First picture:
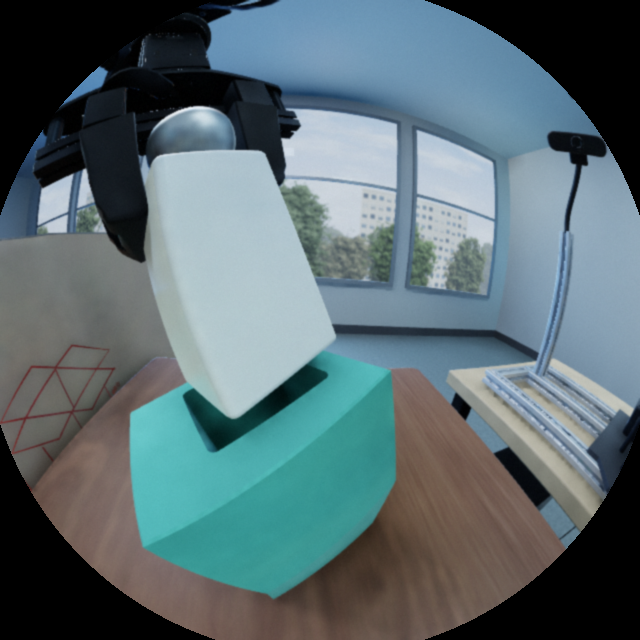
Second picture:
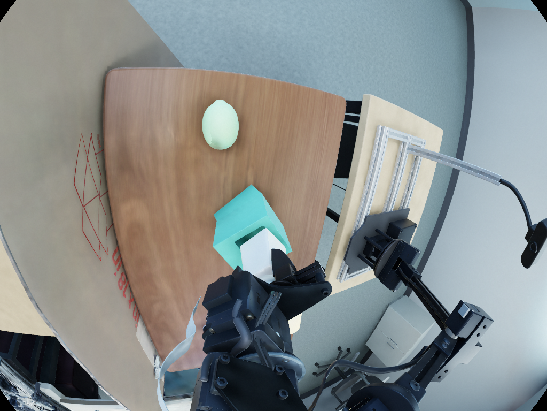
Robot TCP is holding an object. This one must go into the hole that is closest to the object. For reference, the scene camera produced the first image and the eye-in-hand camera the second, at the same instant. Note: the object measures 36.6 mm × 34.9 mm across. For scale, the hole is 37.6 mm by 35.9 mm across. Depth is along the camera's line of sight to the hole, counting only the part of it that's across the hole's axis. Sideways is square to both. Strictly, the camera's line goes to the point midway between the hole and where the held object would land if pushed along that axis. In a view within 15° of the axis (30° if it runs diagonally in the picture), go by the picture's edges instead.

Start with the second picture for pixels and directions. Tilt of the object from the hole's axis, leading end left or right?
right
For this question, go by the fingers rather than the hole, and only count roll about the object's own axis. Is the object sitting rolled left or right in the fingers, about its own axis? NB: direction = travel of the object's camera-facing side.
left
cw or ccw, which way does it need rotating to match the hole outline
cw
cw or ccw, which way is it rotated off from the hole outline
ccw
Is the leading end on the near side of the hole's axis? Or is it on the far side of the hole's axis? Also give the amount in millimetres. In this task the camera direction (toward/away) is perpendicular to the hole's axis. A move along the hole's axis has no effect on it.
1 mm to the near side
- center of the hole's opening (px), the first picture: (245, 387)
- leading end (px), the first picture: (255, 363)
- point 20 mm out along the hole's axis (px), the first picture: (220, 326)
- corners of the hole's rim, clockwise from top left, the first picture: (181, 394), (267, 347), (331, 374), (210, 455)
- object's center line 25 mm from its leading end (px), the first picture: (223, 281)
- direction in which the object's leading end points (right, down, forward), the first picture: [0.26, 0.91, 0.33]
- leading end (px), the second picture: (262, 247)
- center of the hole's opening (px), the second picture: (257, 245)
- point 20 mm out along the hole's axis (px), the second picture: (259, 256)
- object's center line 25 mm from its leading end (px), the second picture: (264, 261)
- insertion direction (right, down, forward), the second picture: [-0.14, -0.42, 0.90]
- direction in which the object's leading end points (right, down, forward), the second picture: [-0.10, -0.41, 0.91]
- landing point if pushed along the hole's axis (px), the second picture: (262, 243)
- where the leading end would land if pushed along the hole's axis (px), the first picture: (262, 381)
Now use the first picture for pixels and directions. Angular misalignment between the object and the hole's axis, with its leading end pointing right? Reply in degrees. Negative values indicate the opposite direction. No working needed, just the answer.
2
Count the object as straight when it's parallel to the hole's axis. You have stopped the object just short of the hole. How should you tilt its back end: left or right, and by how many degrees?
Right, 2°
